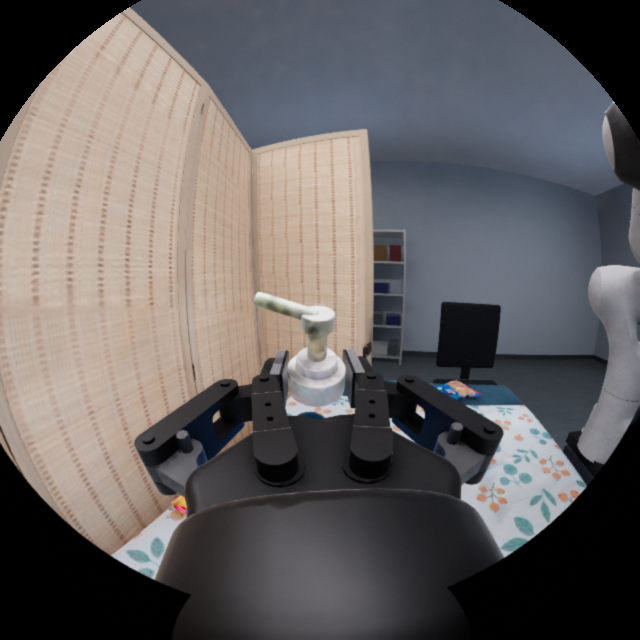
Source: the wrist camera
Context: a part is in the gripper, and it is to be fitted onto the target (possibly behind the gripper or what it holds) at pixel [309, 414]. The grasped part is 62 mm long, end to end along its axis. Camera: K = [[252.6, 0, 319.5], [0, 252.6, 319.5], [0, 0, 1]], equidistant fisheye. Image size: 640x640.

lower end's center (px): [315, 386]
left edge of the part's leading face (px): [287, 386]
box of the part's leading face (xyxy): [287, 368, 344, 407]
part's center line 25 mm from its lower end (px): [316, 355]
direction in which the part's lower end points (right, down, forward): [-0.03, 0.88, 0.48]
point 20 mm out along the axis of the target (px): [309, 387]
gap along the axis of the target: 19.4 mm
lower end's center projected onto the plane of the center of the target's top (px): [315, 412]
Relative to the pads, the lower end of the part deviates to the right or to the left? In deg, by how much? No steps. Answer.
2° left
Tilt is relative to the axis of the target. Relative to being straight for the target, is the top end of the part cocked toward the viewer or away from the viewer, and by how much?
Toward the viewer, 20°
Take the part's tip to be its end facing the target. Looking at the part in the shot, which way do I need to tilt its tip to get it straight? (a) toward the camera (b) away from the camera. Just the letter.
a
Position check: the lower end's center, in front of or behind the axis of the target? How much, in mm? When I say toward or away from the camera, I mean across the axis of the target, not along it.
2.5 mm behind
